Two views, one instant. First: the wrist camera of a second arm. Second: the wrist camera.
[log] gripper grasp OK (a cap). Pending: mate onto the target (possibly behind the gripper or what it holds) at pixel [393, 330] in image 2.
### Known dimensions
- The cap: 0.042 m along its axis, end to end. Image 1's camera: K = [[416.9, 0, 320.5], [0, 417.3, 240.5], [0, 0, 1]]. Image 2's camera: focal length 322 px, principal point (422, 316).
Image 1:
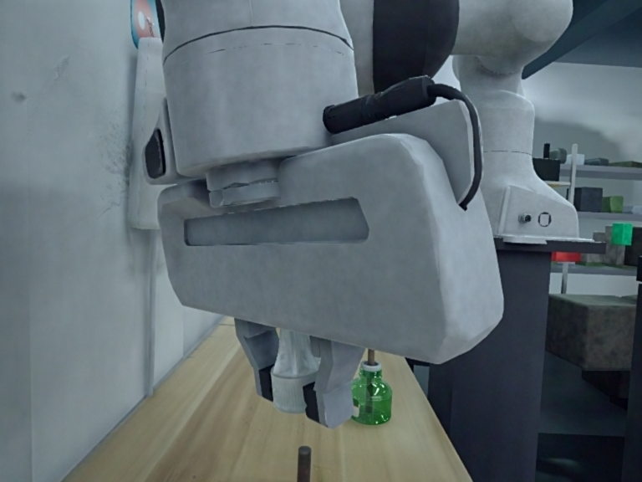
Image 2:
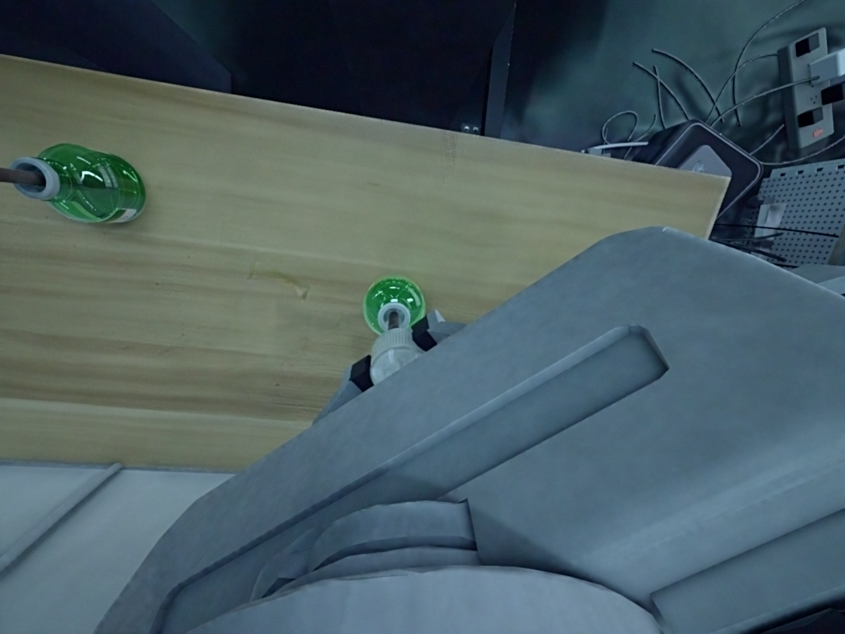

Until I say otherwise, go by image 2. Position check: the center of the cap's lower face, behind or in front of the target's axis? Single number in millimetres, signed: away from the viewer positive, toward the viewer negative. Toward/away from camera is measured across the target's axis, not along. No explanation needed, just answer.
+2.9
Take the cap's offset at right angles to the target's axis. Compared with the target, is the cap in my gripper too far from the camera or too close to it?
It's too far from the camera.
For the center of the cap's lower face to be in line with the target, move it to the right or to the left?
Left
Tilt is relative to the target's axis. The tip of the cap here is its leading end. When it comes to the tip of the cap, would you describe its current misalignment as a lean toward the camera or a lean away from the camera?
Toward
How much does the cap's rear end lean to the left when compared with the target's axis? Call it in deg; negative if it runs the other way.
0
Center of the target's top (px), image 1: (304, 448)
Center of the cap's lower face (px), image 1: (302, 399)
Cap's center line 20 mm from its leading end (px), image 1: (297, 361)
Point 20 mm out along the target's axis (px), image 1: (306, 411)
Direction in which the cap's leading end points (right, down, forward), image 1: [0.11, 0.99, 0.07]
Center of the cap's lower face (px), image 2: (400, 353)
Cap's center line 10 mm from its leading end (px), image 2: (400, 364)
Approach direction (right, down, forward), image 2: [-0.08, -0.27, 0.96]
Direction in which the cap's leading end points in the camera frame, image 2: [-0.08, -0.42, 0.91]
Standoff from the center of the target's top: 27.5 mm
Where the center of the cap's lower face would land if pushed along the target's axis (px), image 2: (400, 335)
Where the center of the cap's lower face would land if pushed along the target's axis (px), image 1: (299, 452)
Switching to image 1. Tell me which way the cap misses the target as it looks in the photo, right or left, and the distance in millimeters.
Left, 2.6 millimeters
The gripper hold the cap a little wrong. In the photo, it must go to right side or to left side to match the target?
Right side
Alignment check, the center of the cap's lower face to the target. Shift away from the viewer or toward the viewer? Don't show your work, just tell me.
Away
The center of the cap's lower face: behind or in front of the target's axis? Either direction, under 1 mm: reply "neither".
In front
